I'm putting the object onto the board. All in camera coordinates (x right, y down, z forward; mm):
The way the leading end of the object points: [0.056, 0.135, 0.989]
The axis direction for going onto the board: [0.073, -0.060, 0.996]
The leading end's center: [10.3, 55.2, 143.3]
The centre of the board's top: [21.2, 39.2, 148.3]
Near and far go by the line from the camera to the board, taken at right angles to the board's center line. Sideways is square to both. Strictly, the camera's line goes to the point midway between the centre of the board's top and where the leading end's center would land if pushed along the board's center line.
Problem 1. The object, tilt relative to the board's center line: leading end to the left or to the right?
Left
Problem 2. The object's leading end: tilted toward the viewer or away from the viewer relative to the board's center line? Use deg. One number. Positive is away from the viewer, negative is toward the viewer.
11
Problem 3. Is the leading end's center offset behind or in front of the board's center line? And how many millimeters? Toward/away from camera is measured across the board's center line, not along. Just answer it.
14.6 mm behind
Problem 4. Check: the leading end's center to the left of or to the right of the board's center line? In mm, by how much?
11.9 mm left
